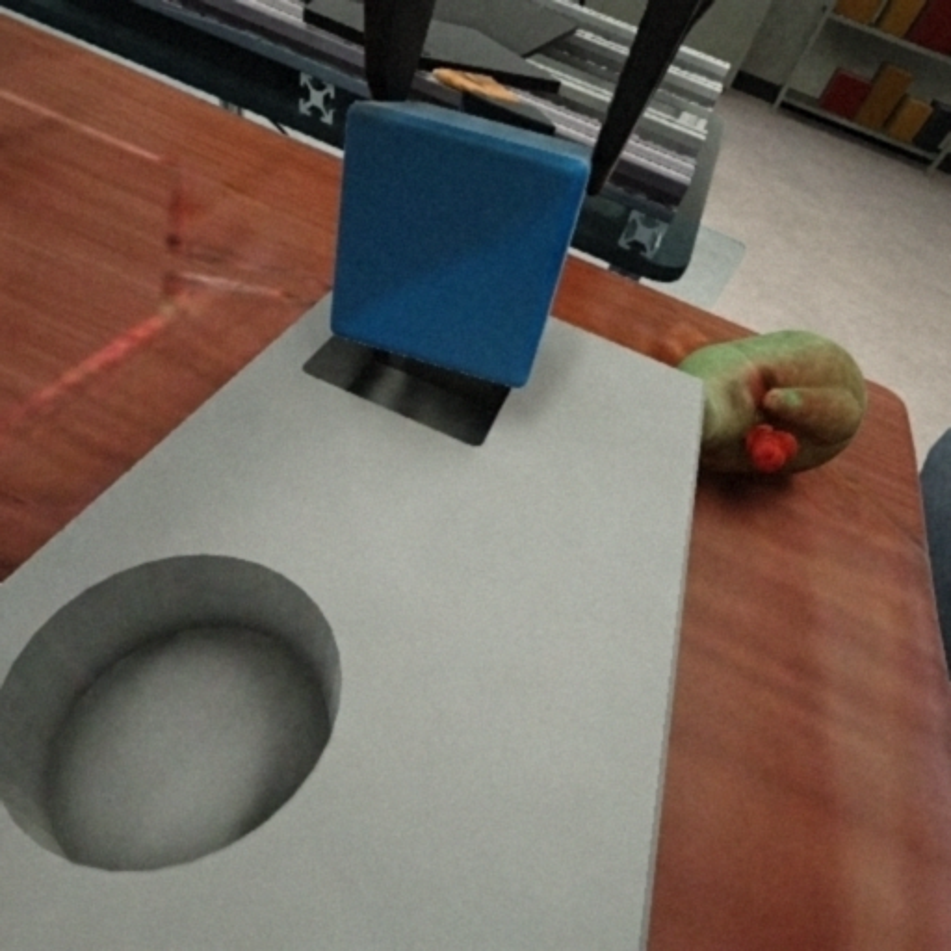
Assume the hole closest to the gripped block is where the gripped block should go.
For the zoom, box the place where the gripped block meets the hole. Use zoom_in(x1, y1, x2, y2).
zoom_in(130, 0, 700, 570)
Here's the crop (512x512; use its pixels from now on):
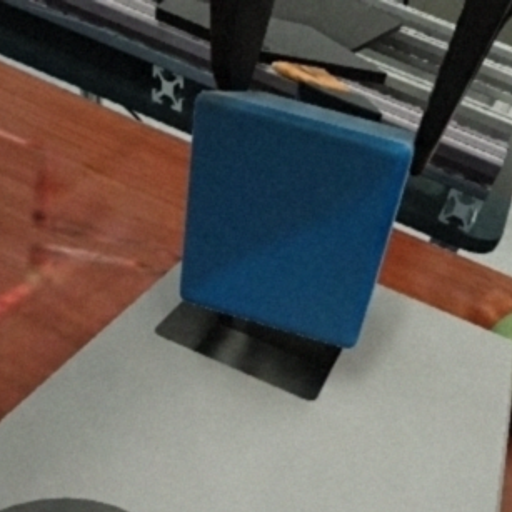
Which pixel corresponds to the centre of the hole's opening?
(266, 321)
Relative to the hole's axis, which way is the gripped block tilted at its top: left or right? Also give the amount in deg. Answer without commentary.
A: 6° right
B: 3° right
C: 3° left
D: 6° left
C
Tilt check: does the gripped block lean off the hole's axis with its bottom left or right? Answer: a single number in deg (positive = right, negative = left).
+3
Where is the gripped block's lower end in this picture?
(286, 298)
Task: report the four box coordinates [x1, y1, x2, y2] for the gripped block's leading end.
[175, 255, 372, 353]
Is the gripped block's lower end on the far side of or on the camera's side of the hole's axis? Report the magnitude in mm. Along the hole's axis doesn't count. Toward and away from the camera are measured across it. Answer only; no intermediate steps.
far side, 0.7 mm
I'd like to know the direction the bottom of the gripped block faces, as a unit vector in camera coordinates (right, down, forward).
[-0.21, 0.81, 0.55]
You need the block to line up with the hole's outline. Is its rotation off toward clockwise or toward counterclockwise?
It's off toward counterclockwise.
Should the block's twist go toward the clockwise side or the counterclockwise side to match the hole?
clockwise
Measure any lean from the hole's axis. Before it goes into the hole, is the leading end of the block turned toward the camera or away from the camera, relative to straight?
toward
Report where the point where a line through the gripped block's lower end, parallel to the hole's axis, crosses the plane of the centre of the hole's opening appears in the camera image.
(279, 322)
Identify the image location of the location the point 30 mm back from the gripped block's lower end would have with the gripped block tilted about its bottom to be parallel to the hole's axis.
(328, 133)
